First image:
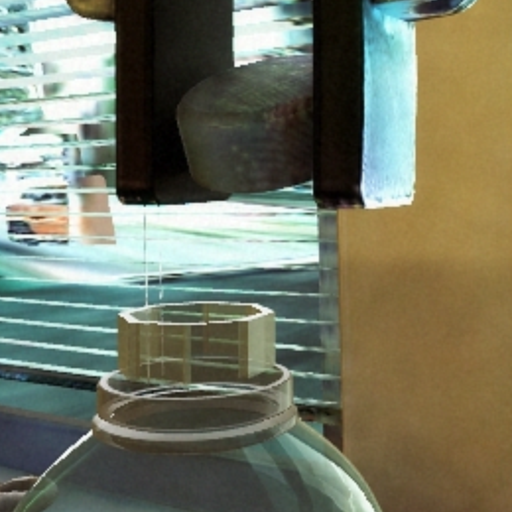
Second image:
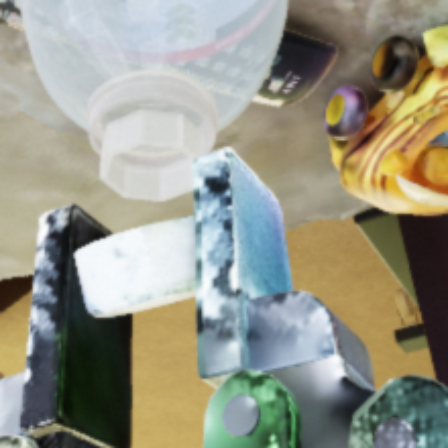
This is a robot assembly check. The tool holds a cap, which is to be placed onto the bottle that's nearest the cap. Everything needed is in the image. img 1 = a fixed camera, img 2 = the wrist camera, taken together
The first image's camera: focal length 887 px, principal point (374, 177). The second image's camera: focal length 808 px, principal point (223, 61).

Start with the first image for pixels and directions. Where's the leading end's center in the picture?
(280, 151)

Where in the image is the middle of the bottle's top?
(196, 312)

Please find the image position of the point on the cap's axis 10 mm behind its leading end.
(265, 88)

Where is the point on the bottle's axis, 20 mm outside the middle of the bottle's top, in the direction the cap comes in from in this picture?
(195, 168)

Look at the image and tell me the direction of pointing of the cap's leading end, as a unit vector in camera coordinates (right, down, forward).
[0.18, 0.89, 0.42]

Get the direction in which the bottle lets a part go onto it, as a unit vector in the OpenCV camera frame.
[0.00, 1.00, 0.00]

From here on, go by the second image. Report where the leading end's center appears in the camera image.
(152, 234)

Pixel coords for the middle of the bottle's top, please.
(152, 172)

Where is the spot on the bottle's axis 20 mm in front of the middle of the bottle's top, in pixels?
(150, 261)

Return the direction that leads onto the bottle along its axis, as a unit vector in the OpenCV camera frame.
[-0.05, -0.73, 0.68]

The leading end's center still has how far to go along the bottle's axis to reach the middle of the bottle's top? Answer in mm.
23 mm

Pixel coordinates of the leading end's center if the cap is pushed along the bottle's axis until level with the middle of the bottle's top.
(154, 130)

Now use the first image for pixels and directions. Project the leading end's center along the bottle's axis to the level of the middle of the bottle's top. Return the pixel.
(281, 303)

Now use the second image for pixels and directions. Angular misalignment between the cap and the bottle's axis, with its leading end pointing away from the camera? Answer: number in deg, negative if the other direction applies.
-24

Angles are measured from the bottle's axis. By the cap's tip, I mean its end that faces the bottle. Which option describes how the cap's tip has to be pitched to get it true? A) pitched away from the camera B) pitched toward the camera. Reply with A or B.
A

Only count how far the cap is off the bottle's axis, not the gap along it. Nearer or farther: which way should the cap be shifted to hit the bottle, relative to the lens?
Farther
